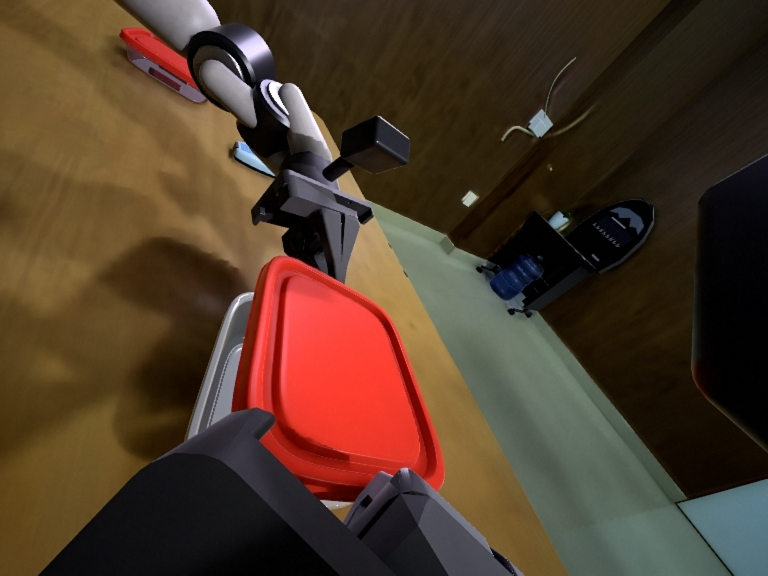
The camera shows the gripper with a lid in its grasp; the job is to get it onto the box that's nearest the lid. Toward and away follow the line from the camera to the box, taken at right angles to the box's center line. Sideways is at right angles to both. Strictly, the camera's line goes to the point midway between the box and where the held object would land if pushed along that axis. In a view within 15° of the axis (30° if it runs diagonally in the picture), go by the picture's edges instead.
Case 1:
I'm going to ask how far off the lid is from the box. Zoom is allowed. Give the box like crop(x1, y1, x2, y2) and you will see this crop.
crop(90, 116, 550, 576)
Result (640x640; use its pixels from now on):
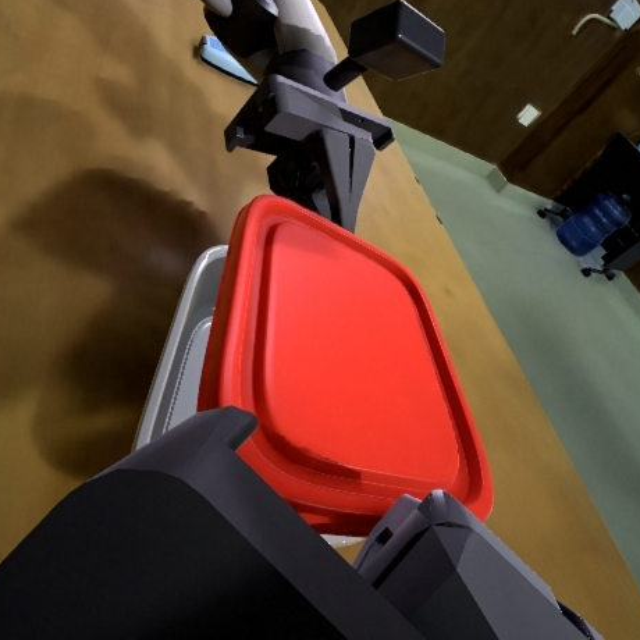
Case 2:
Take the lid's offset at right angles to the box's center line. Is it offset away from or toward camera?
Toward
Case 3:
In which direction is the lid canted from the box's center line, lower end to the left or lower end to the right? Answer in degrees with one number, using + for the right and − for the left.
0
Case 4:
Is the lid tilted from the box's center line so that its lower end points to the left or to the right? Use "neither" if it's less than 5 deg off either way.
neither
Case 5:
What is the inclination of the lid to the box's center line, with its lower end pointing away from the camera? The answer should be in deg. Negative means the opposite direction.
-11
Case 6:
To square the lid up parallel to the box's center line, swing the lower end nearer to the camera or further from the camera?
further
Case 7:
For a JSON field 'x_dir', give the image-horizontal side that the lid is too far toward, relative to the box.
right
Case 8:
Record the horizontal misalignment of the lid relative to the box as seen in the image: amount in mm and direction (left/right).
10.2 mm right
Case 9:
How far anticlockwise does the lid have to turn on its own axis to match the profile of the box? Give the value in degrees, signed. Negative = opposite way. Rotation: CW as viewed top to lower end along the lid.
1
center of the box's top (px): (289,369)
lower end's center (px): (350,337)
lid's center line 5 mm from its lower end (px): (357,331)
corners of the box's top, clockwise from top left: (202,230), (373,290), (400,545), (98,549)
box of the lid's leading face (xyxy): [195, 203, 480, 541]
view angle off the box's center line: 37 deg
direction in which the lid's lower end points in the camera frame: [-0.65, 0.68, 0.32]
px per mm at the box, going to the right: 1.9
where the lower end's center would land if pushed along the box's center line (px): (297,390)
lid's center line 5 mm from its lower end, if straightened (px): (356,331)
